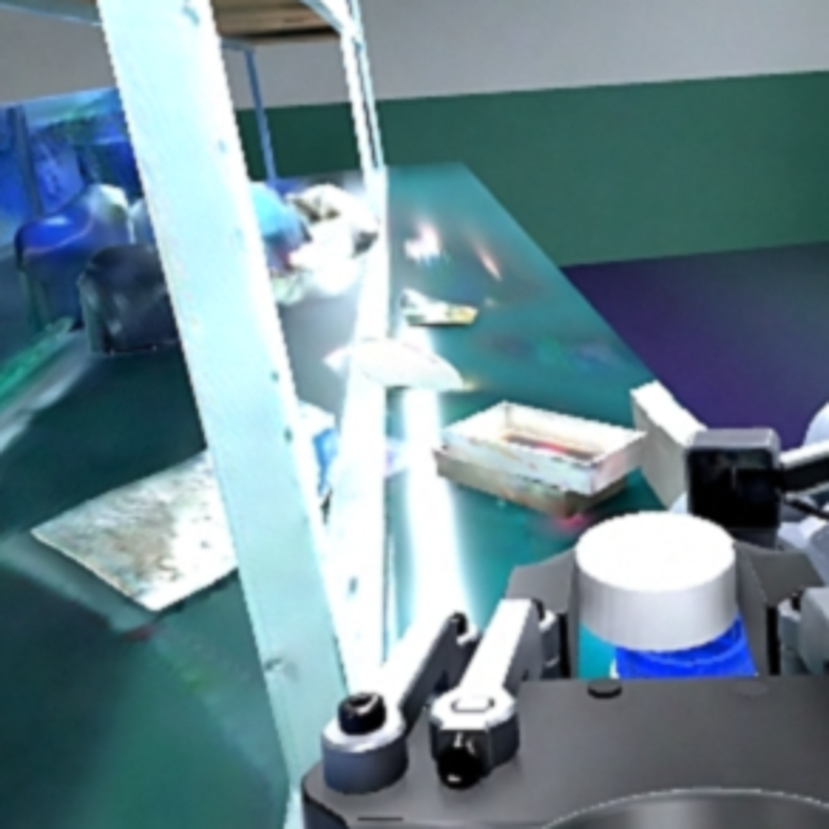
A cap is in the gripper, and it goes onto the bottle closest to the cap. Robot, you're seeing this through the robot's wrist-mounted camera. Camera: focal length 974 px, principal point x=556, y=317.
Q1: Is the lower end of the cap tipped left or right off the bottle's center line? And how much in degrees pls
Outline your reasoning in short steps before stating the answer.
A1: Lower end at x=657, y=606
10 mm back along its center line: x=655, y=566
If it were straight, that would be at x=655, y=567
The difference has a component of 0.2 px left
At about 4.44 px/mm, that's 0.2 / 4.44 = 0.0 mm
Its upper end leans asin(0.0 / 10) = 0° that way
Final answer: 0°
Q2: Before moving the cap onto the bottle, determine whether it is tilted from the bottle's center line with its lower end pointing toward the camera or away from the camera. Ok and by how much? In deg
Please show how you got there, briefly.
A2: Lower end at x=657, y=606
10 mm back along its center line: x=655, y=566
If it were straight, that would be at x=655, y=567
The difference has a component of 0.3 px away from the camera
At about 2.21 px/mm, that's 0.3 / 2.21 = 0.1 mm
Its upper end leans asin(0.1 / 10) = 1° that way, so its lower end points toward the camera
Final answer: toward, 1°
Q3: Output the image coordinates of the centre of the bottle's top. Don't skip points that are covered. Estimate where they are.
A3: x=684, y=626
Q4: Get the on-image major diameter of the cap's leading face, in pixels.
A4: 162 px
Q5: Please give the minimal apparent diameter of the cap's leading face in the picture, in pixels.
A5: 85 px
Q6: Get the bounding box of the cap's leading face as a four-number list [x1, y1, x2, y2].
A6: [577, 567, 739, 652]
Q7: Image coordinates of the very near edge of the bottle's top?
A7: x=686, y=666
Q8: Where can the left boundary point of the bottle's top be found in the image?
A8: x=617, y=626
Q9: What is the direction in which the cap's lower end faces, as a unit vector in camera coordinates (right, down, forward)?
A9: [0.06, 0.97, 0.23]
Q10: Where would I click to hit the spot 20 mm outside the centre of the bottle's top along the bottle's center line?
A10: x=681, y=546
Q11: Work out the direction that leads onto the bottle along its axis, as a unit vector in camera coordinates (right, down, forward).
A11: [0.06, 0.97, 0.25]
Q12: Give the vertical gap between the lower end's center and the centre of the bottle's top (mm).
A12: 4.2 mm
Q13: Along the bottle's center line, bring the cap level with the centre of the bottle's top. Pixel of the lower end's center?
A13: x=657, y=622
